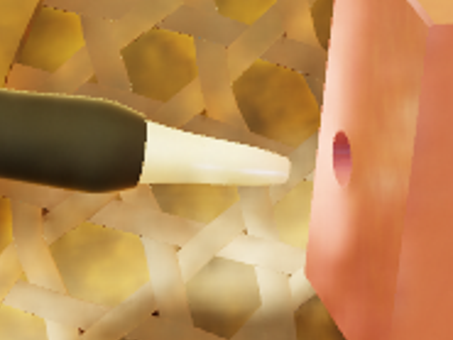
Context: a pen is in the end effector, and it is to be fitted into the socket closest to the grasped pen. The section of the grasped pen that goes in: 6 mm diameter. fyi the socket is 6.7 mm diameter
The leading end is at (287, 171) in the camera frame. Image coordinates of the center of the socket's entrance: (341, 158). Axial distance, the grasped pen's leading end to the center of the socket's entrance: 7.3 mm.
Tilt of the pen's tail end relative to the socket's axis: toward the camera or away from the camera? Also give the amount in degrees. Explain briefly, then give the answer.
If it were straight, the pen would be seen about 71° from end-on
It's seen about 78° from end-on
Its tail end leans 78 - 71 = 7° away from the camera, so its leading end points toward the camera
=> away, 7°
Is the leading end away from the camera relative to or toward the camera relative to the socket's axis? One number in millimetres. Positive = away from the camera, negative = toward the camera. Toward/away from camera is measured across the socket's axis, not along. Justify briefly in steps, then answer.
Leading end at (287, 171), socket at (341, 158)
Gap along the axis ≈ 7.3 mm
Pushed straight in, it lands at (347, 167)
Its miss has a component of 5.4 px toward the camera
Scale that way ≈ 2.9 px/mm
Offset = 5.4 / 2.9 = 1.9 mm
=> -1.9
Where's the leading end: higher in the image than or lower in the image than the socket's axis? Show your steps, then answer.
Leading end at (287, 171), socket at (341, 158)
Gap along the axis ≈ 7.3 mm
Pushed straight in, it lands at (347, 167)
Its miss has a component of 8.6 px down in the image
Scale that way ≈ 8.7 px/mm
Offset = 8.6 / 8.7 = 1.0 mm
=> lower
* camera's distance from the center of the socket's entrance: 52.3 cm
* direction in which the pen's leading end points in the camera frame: [0.97, 0.12, 0.22]
